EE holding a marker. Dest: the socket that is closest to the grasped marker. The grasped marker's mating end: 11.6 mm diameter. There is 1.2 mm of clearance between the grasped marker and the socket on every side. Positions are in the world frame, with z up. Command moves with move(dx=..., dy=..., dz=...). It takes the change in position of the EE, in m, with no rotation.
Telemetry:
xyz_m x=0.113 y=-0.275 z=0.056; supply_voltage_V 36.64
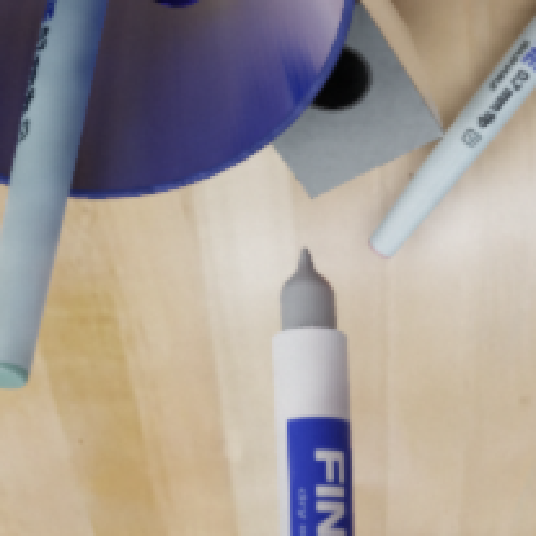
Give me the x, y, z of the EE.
x=0.113 y=-0.275 z=0.056
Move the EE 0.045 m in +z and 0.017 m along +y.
move(dx=0.000, dy=0.017, dz=0.045)
